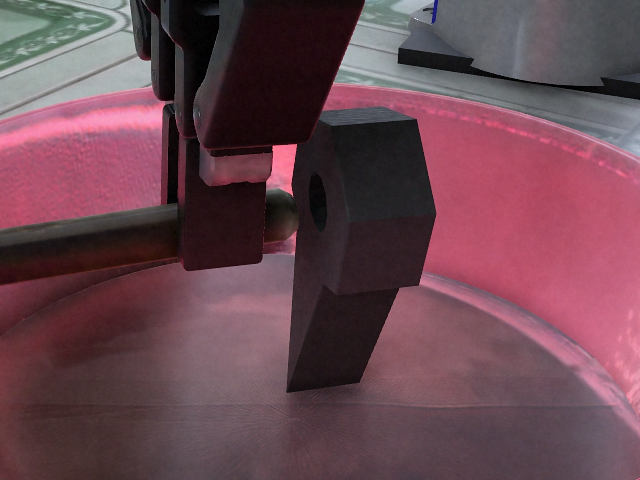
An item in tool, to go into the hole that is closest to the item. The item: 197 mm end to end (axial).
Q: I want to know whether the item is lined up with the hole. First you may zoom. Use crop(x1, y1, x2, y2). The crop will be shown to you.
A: crop(100, 90, 350, 340)
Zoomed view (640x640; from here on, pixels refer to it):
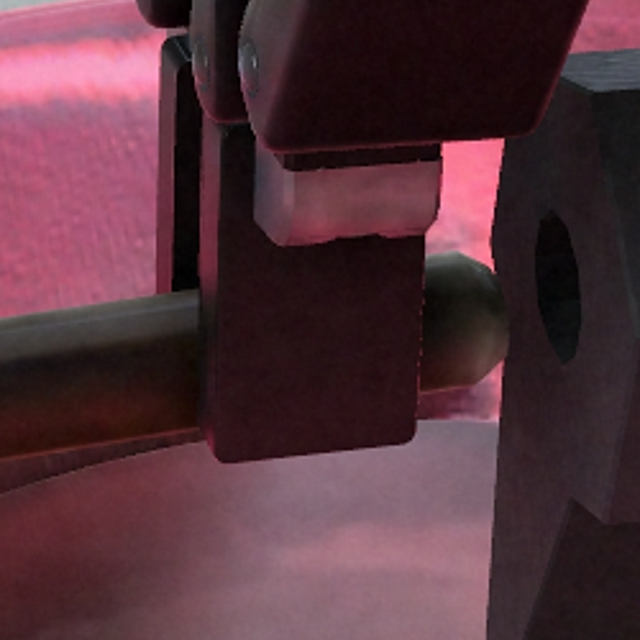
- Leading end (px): [507, 312]
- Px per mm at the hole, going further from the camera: 2.6
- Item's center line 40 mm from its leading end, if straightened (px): [146, 347]
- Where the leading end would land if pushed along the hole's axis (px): [561, 306]
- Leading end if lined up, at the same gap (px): [503, 292]
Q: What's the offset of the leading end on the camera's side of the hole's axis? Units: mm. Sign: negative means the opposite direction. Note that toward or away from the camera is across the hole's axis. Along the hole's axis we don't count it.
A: 1
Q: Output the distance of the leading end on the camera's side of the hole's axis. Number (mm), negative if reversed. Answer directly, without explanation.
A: 1
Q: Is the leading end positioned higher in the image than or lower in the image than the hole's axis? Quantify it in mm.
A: Lower, 2 mm
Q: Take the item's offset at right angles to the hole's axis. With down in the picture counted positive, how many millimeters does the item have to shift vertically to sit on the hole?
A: -2 mm
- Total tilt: 3°
